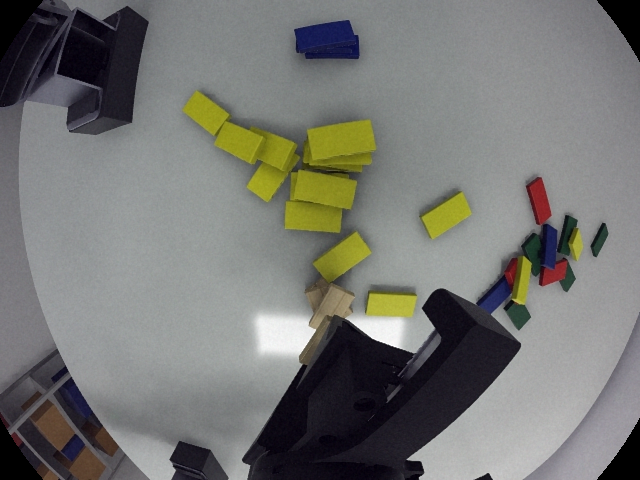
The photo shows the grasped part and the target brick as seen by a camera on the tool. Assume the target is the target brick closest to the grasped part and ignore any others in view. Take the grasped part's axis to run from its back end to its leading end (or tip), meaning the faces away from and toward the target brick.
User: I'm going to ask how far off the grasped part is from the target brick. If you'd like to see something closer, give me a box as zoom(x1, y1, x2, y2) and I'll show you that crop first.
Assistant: zoom(240, 250, 380, 390)
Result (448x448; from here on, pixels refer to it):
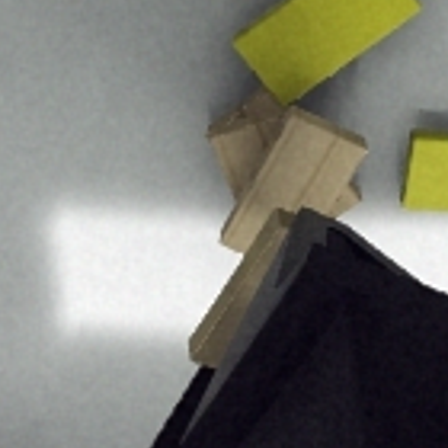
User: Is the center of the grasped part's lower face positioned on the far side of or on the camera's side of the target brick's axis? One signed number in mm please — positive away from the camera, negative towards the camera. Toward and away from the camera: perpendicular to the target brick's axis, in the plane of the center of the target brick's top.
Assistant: 5
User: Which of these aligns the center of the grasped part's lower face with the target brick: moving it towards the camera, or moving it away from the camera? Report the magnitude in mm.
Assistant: 5 mm towards
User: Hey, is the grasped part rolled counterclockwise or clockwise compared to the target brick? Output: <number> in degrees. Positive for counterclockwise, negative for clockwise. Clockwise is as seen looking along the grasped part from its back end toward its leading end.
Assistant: -2
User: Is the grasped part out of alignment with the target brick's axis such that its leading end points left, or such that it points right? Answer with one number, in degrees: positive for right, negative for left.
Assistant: -10
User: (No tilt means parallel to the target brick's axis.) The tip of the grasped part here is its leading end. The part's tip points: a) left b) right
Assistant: a
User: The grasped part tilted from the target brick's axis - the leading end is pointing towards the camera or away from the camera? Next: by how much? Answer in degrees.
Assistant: 6 deg towards
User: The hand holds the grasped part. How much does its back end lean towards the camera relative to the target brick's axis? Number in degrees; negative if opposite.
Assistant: -6
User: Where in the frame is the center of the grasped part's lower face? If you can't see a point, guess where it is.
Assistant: (271, 290)
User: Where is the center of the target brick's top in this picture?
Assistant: (291, 199)
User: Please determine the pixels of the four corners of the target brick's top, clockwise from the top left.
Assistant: (290, 113), (370, 149), (291, 276), (216, 245)
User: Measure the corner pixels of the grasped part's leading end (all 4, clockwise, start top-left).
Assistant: (275, 205), (361, 234), (268, 362), (186, 340)
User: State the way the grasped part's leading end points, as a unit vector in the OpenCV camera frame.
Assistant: [-0.14, -0.32, 0.94]
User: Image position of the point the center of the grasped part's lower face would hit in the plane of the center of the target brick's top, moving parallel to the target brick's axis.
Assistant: (274, 218)
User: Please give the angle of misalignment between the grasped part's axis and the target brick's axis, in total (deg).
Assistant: 12
